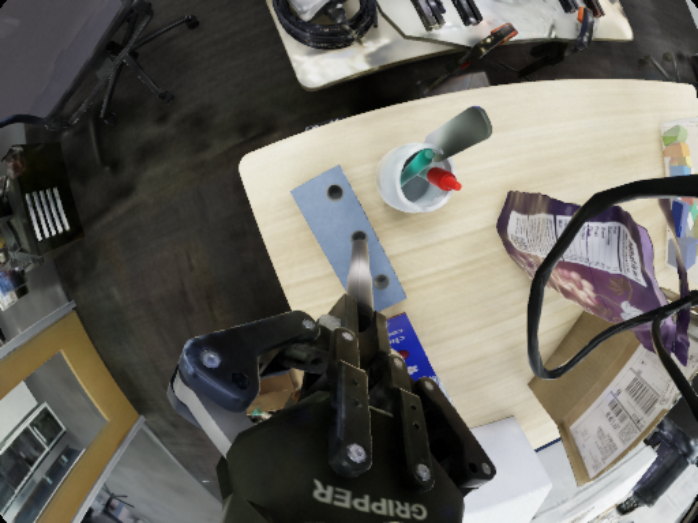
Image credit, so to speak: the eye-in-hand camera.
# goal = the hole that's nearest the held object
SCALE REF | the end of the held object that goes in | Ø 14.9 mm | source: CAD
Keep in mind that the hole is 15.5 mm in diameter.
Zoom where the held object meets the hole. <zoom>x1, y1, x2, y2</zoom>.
<zoom>300, 180, 440, 320</zoom>
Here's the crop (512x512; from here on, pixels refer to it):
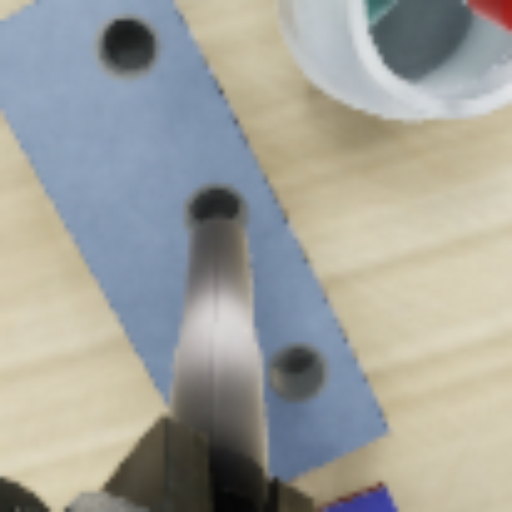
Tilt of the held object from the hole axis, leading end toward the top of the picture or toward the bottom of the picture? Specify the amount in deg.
Up, 6.6°
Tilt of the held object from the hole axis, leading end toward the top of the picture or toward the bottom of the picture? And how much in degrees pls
Up, 6.6°
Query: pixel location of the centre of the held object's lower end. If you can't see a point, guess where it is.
(218,243)
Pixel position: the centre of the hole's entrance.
(216,215)
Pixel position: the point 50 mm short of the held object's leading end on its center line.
(217,329)
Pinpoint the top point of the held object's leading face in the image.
(218,215)
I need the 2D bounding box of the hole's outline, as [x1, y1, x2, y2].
[188, 188, 244, 242]
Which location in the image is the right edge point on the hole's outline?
(244,215)
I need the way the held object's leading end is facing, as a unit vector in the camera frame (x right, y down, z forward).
[0.04, -0.40, 0.92]
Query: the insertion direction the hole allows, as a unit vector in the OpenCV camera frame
[0.01, -0.29, 0.96]
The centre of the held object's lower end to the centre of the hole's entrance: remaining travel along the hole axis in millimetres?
Unclear from nearly end-on: about 25 to 56 mm. A look from the side would help.
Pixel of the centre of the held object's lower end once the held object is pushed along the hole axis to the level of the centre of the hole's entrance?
(215,215)
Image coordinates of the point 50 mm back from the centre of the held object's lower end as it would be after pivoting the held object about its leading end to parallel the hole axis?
(224,303)
